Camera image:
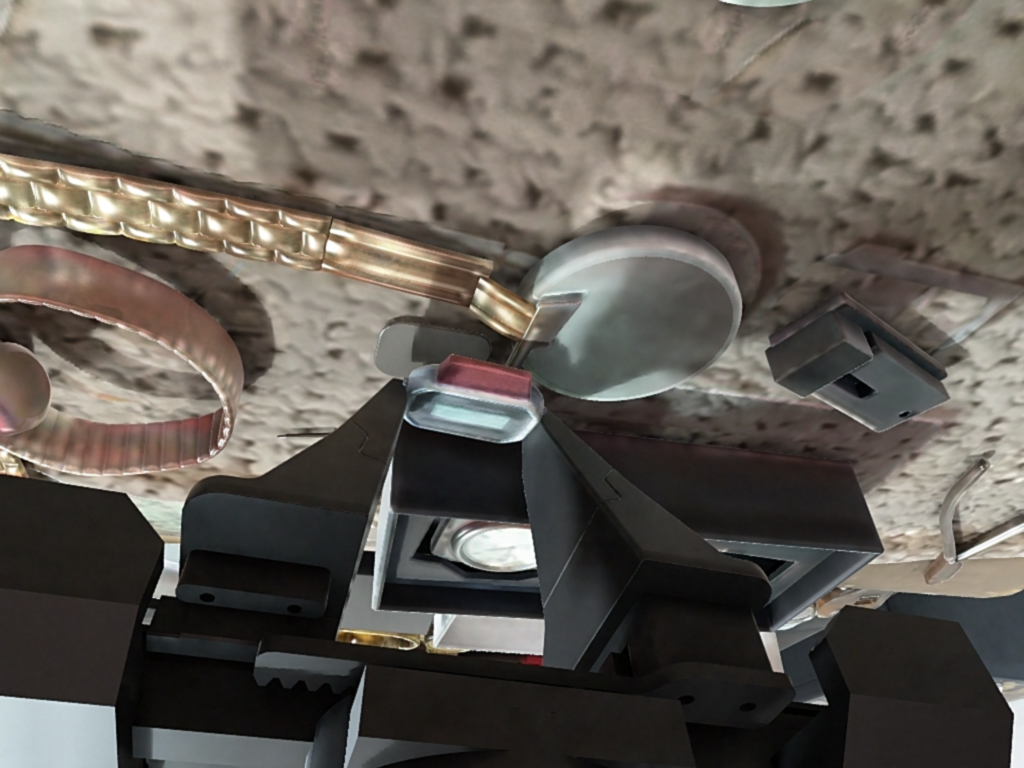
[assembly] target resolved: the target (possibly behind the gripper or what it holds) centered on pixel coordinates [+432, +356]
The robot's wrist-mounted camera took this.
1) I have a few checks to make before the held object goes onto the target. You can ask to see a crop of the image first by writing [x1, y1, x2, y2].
[310, 140, 690, 520]
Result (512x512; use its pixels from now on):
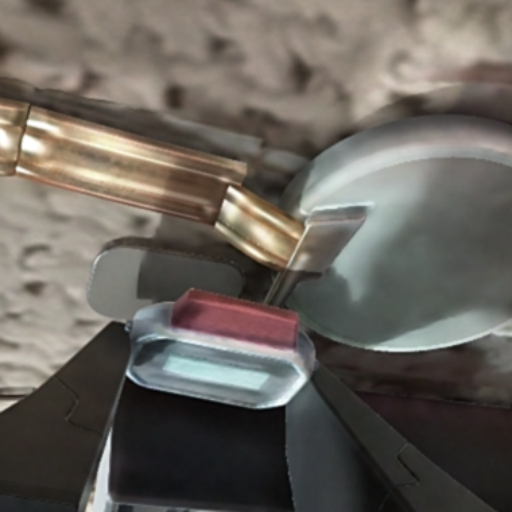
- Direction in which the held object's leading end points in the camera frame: [0.09, -0.89, 0.44]
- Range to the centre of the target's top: 19.7 cm
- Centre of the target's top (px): (165, 291)
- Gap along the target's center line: 10.2 mm
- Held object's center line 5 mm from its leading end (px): (216, 363)
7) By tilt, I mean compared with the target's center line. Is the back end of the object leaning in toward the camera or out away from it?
away
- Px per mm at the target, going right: 5.1
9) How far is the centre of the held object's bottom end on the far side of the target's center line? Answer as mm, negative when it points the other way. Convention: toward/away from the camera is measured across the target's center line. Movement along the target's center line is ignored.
2.4
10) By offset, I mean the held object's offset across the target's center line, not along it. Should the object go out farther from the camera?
No
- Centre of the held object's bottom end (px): (219, 340)
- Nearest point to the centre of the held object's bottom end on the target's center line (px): (164, 332)
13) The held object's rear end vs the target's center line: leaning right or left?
Left
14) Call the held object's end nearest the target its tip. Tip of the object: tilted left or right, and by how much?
Right by 7°
